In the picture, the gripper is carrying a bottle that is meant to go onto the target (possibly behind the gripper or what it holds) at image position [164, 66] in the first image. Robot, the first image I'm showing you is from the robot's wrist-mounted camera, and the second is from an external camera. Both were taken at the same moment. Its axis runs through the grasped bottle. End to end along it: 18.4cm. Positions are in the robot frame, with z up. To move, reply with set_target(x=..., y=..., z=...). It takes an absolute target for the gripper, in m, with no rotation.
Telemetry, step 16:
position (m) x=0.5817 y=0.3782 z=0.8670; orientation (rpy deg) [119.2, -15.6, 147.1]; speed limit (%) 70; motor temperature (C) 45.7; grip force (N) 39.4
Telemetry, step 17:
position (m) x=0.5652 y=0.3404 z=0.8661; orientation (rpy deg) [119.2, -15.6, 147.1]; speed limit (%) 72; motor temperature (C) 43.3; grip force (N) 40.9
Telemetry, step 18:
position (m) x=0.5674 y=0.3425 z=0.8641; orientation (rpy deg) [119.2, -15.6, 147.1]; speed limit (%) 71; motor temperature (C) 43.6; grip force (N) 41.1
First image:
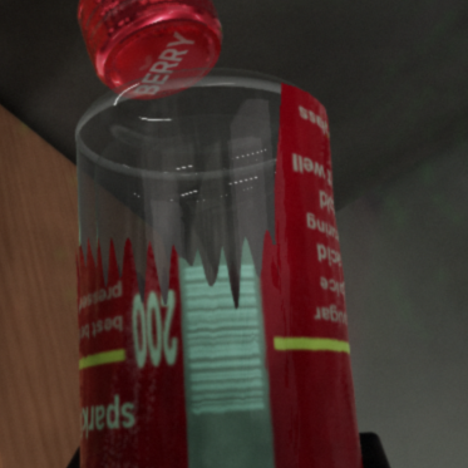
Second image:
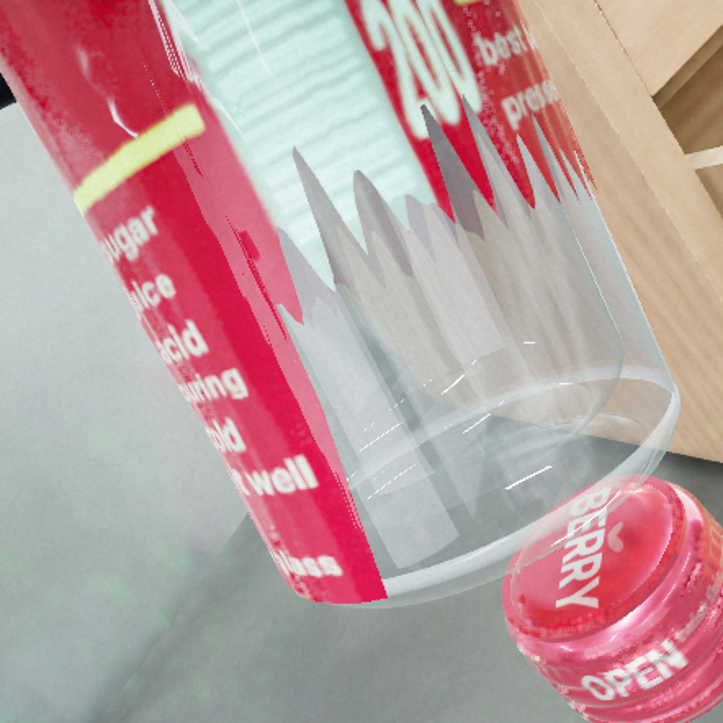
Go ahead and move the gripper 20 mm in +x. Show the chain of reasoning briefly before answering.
Now at x=0.5674 y=0.3425 z=0.8641
Move by x=0.0200 y=0.0000 z=0.0000
x: 0.5674 + 0.0200 = 0.5874
y: 0.3425 + 0.0000 = 0.3425
z: 0.8641 + 0.0000 = 0.8641
Answer: set_target(x=0.5874, y=0.3425, z=0.8641)

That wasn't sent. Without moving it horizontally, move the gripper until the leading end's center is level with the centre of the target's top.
set_target(x=0.5674, y=0.3425, z=0.8576)
